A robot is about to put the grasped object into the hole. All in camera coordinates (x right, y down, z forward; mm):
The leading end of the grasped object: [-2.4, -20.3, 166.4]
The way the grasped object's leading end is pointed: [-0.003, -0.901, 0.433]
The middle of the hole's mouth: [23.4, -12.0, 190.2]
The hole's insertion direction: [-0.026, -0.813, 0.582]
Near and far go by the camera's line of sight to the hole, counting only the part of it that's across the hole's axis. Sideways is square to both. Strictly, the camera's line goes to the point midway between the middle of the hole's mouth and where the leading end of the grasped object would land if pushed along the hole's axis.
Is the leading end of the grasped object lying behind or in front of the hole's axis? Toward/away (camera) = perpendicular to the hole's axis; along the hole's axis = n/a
in front

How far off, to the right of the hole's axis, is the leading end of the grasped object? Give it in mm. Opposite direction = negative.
-23.4

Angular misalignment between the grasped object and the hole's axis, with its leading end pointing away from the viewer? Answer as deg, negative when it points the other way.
-10

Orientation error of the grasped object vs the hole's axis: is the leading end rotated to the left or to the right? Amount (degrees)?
right, 2°
